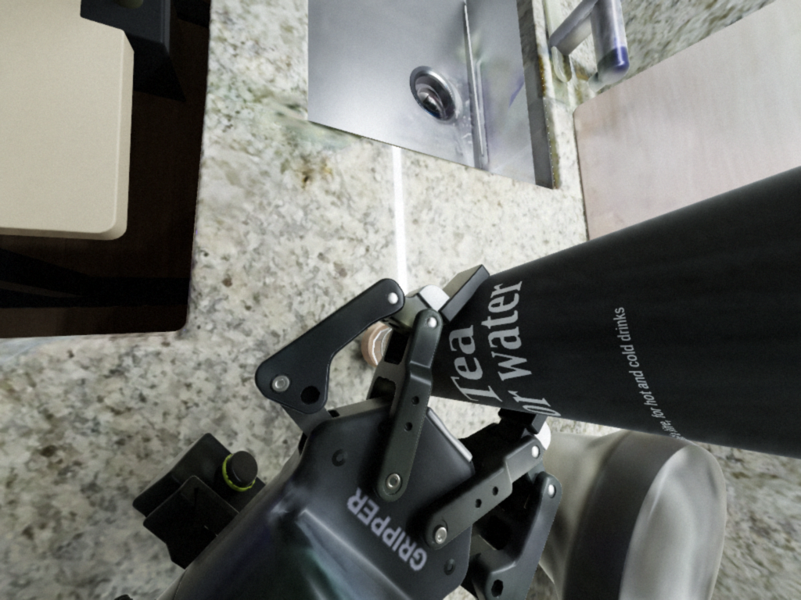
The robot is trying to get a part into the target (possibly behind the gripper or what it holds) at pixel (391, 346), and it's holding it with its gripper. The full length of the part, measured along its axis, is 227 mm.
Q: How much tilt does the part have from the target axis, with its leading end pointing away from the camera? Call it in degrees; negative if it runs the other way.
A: -4.7
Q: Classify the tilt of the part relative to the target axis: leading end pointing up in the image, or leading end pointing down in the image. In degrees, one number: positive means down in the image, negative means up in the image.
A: 5.6
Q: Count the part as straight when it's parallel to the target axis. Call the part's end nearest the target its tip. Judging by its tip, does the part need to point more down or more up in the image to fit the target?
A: up
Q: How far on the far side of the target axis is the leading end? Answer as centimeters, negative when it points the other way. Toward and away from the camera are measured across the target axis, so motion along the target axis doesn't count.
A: -0.2
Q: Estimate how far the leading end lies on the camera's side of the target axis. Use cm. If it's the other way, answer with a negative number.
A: 0.2
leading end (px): x=392, y=349
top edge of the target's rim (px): x=393, y=323
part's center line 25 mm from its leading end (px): x=407, y=348
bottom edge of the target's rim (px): x=389, y=369
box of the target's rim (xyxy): [370, 324, 410, 368]
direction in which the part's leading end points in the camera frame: [-0.50, 0.20, 0.84]
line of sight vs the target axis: 23.2°
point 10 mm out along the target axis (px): x=395, y=346
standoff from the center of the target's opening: 0.9 cm
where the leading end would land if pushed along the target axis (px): x=388, y=349
